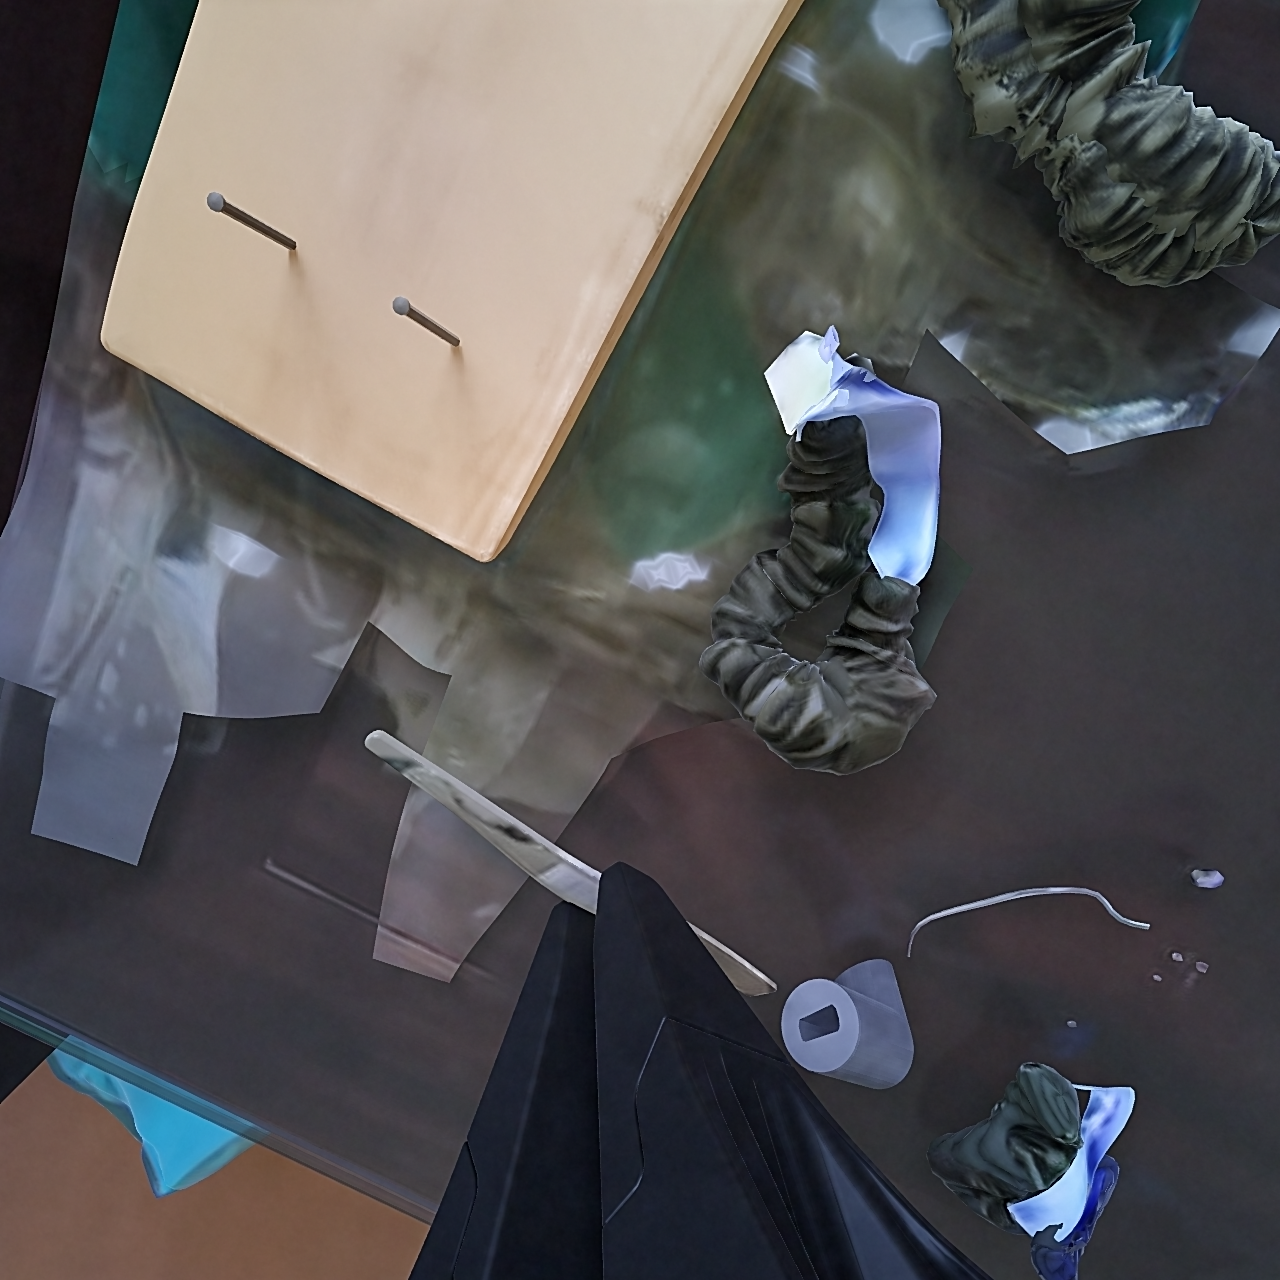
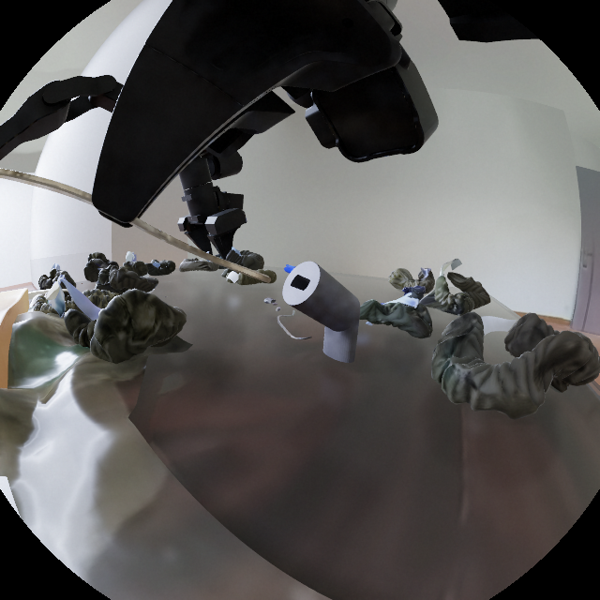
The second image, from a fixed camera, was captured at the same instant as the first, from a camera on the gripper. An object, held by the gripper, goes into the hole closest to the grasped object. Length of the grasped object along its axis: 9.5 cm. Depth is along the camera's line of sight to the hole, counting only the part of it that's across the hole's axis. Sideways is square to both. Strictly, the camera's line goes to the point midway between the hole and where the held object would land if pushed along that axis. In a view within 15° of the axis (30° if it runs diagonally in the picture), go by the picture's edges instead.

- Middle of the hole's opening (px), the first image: (818, 1024)
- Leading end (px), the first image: (766, 992)
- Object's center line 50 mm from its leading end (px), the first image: (597, 885)
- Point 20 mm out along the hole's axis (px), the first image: (767, 1005)
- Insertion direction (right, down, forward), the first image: [0.61, 0.48, 0.63]
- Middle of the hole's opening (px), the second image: (300, 282)
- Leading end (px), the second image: (270, 280)
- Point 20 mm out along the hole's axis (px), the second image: (255, 251)
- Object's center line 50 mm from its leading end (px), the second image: (103, 212)
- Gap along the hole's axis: 13 mm
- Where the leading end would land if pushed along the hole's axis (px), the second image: (298, 297)
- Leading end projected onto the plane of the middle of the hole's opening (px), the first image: (797, 1003)
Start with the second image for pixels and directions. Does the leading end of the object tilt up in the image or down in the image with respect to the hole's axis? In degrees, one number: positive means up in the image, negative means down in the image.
+8.4
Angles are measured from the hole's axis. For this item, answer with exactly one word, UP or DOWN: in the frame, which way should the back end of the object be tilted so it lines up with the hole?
UP
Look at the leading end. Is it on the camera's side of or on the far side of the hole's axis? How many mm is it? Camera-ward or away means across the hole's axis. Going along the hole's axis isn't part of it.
Camera's side, 4 mm
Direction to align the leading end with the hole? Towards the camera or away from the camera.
Away
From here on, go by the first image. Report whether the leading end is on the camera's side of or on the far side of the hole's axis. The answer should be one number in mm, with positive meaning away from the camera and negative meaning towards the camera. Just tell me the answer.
+5
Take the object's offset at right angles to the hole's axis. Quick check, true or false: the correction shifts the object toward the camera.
True
